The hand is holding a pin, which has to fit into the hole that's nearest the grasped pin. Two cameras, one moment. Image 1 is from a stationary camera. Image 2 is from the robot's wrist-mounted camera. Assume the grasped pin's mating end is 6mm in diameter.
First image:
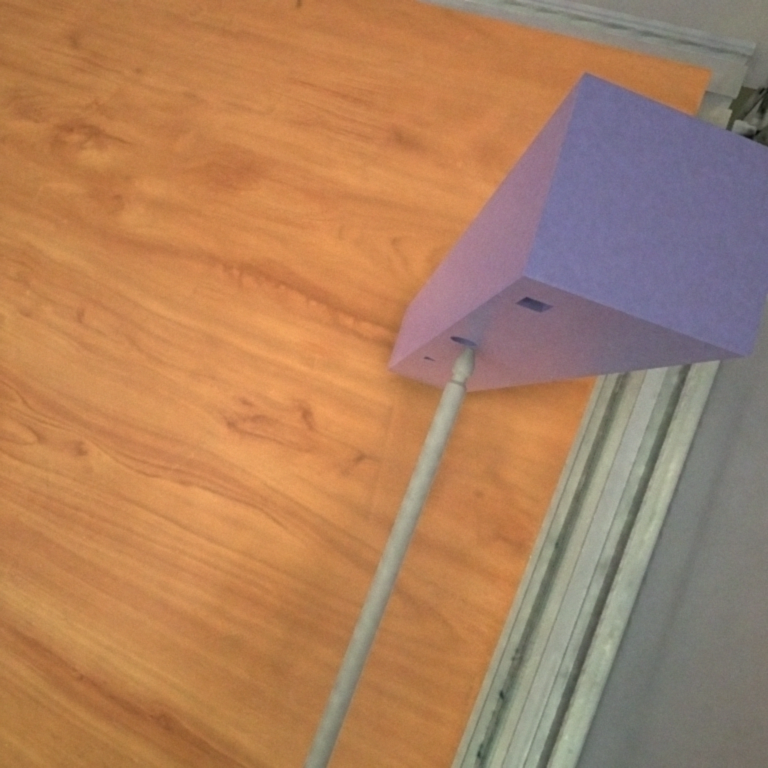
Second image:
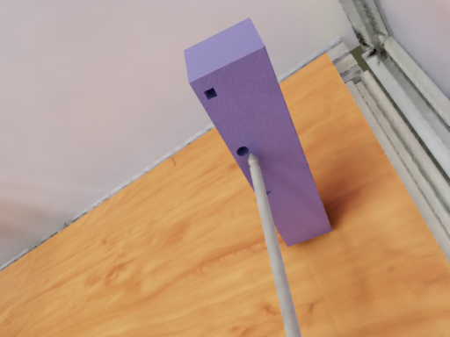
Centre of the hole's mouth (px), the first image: (463, 341)
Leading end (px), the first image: (470, 348)
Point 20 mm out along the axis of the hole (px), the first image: (442, 409)
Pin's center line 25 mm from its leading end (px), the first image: (440, 429)
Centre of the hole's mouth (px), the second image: (242, 151)
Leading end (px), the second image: (251, 154)
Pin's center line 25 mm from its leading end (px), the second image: (258, 185)
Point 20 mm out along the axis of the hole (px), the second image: (249, 174)
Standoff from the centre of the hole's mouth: 0.02 cm
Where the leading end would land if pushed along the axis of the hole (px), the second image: (251, 154)
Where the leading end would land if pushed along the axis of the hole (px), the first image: (471, 348)
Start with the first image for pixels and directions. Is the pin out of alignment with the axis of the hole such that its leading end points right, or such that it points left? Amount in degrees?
3 degrees right
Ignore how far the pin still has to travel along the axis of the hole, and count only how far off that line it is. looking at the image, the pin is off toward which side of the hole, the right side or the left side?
the right side
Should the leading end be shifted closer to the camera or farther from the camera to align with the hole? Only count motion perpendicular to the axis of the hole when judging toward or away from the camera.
Closer
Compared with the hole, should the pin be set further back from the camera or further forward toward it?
Further forward
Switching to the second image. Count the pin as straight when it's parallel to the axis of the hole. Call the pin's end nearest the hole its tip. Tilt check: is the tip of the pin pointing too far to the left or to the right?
right
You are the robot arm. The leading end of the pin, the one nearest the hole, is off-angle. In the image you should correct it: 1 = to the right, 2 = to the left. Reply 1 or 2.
2
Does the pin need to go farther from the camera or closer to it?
Closer to the camera, by 4.4 mm.
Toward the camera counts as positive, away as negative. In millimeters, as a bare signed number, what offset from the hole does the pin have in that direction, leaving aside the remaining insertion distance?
-4.4
